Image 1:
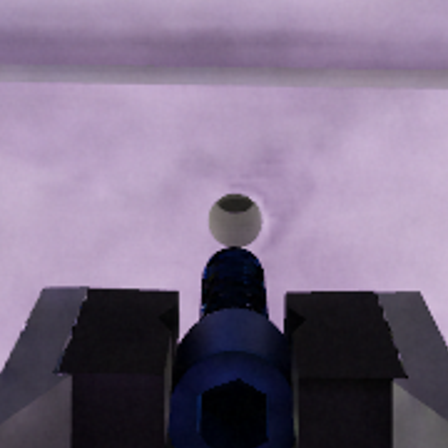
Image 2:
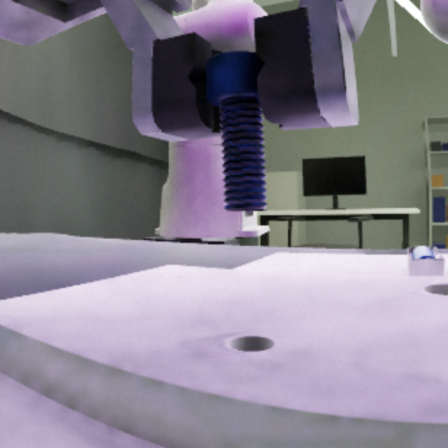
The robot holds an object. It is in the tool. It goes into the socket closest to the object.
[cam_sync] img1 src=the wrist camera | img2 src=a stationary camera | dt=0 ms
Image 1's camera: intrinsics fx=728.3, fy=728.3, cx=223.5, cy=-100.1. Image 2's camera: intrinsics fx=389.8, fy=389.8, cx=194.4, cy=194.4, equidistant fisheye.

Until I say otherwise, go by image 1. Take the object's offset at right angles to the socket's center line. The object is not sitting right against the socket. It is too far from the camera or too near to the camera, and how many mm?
Too near to the camera, by 4.4 mm.
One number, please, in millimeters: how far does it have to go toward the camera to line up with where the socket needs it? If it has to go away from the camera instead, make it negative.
-4.4 mm
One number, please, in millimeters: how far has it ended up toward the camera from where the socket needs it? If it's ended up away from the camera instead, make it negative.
+4.4 mm
